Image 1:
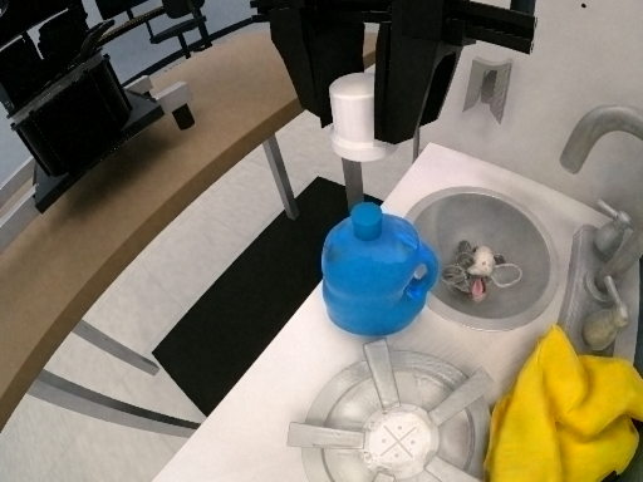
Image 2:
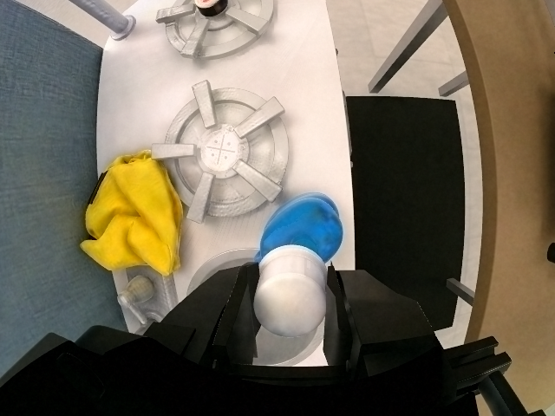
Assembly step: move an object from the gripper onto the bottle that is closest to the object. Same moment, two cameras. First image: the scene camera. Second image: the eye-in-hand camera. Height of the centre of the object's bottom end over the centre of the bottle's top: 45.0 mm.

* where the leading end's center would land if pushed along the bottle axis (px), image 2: (294, 247)

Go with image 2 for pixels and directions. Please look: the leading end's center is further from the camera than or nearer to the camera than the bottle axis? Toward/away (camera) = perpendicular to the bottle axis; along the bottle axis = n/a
nearer
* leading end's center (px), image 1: (366, 140)
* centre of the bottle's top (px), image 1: (366, 212)
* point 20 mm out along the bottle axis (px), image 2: (304, 264)
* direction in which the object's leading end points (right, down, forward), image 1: [0.18, 0.58, 0.79]
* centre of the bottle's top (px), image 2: (303, 252)
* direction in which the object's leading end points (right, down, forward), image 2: [0.08, -0.06, 0.99]
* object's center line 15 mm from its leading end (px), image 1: (362, 105)
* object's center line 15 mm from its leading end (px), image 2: (290, 296)
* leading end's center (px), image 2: (292, 279)
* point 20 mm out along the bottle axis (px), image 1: (364, 181)
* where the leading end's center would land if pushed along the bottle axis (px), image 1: (371, 221)
